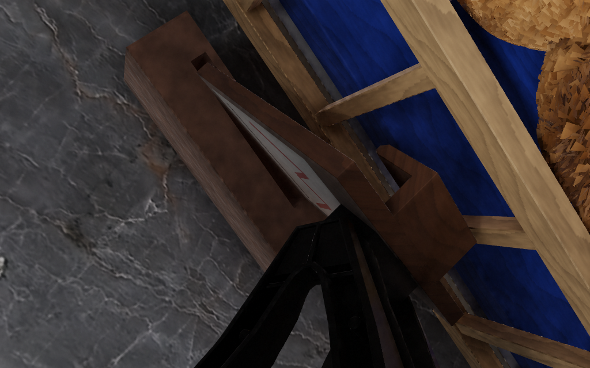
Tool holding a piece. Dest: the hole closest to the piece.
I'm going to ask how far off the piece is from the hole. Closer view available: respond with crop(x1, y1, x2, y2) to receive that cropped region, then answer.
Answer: crop(160, 0, 510, 350)
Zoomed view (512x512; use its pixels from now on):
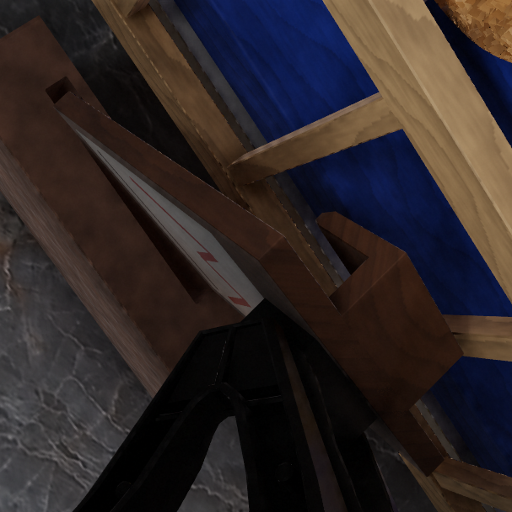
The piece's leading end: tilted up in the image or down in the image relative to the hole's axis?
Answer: Up
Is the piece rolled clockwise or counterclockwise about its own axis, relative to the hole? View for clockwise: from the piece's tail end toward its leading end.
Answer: Counterclockwise
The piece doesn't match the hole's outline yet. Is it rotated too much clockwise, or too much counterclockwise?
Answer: It's rotated too much counterclockwise.
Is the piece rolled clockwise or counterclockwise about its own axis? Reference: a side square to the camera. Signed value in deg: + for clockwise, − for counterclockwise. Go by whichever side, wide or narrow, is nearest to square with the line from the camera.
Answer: 9
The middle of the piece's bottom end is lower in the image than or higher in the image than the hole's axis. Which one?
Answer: Lower
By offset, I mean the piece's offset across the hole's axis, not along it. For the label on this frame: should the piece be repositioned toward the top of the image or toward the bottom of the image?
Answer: Top
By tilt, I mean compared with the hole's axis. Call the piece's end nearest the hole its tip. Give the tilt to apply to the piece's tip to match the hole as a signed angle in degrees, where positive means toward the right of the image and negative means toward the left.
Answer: +12°
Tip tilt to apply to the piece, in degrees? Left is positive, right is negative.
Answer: -12°
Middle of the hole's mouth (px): x=132, y=192
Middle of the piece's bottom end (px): x=149, y=201
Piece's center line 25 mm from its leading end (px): x=197, y=240
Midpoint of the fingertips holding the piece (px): x=284, y=390
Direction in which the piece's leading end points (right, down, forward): [-0.48, -0.41, 0.78]
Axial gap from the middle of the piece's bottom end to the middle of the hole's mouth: 26.5 mm
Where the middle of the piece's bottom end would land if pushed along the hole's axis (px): x=124, y=212
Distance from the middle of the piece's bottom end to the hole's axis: 6.0 mm
